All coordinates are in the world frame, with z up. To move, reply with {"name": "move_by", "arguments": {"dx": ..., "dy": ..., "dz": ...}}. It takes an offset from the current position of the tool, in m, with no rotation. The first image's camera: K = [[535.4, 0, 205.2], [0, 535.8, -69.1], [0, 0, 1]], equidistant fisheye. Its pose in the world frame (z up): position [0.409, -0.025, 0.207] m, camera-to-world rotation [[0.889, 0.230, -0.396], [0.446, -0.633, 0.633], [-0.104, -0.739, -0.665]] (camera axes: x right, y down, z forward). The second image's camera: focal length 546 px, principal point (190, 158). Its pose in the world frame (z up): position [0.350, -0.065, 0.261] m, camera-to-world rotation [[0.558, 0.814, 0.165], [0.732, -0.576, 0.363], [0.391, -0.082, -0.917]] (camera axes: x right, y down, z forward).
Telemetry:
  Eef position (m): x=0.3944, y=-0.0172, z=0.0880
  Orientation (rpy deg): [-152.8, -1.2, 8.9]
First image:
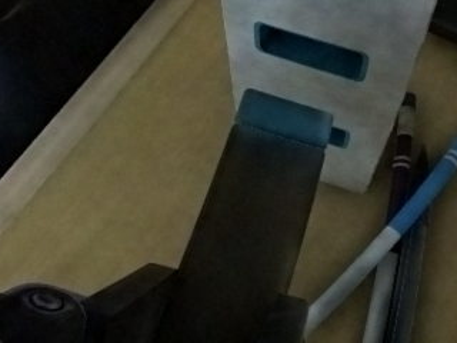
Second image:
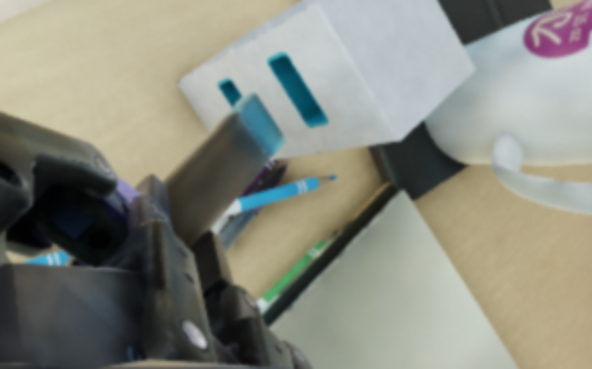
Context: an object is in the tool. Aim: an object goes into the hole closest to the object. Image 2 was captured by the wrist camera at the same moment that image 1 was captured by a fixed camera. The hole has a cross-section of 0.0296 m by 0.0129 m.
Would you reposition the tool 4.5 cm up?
{"name": "move_by", "arguments": {"dx": 0.0000, "dy": 0.0000, "dz": 0.0450}}
